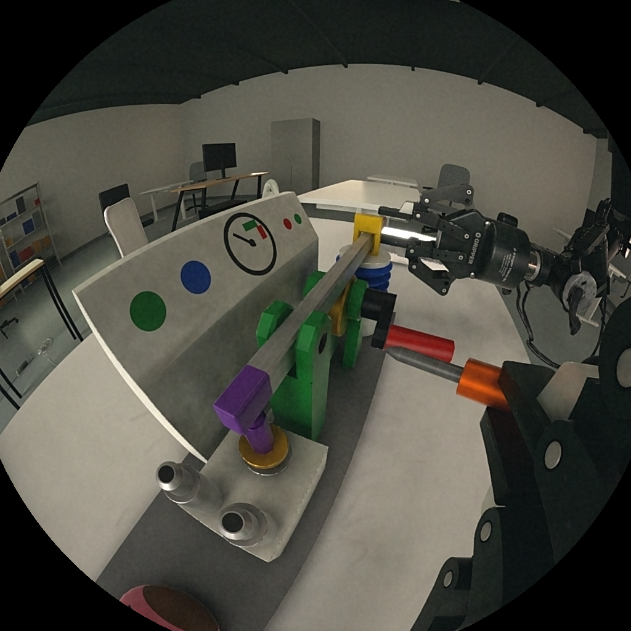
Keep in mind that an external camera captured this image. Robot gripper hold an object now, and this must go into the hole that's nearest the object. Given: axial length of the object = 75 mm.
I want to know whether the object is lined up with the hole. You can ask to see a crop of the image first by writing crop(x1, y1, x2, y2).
crop(280, 250, 450, 420)
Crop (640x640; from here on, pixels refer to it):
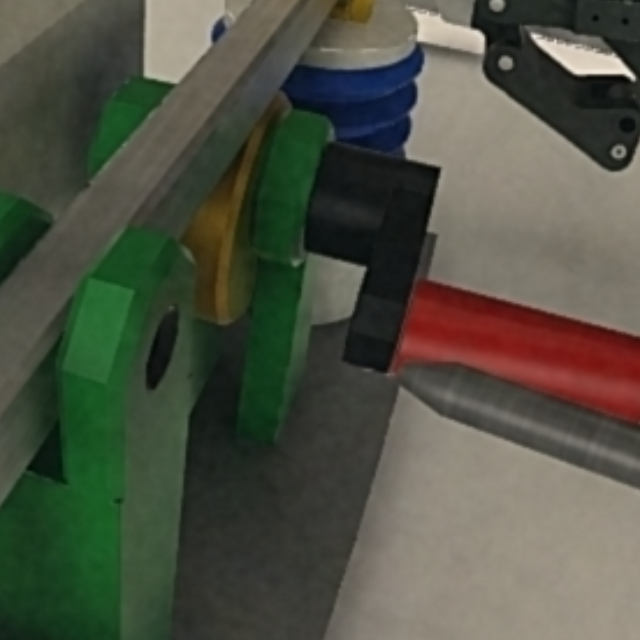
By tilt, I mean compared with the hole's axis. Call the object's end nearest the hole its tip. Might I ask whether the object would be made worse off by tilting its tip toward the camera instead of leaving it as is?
No
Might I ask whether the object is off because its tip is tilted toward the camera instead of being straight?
No
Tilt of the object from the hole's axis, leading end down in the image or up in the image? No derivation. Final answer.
up
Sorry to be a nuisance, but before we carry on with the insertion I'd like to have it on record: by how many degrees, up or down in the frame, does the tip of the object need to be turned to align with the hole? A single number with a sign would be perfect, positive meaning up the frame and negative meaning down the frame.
-4°
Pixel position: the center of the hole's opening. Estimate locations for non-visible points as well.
(162, 348)
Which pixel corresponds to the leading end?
(403, 372)
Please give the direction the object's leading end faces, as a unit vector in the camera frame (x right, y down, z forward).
[-0.69, -0.23, 0.69]
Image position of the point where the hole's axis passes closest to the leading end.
(390, 415)
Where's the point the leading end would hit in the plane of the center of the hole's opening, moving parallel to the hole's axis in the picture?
(177, 307)
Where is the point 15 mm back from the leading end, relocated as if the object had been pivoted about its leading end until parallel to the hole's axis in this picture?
(532, 408)
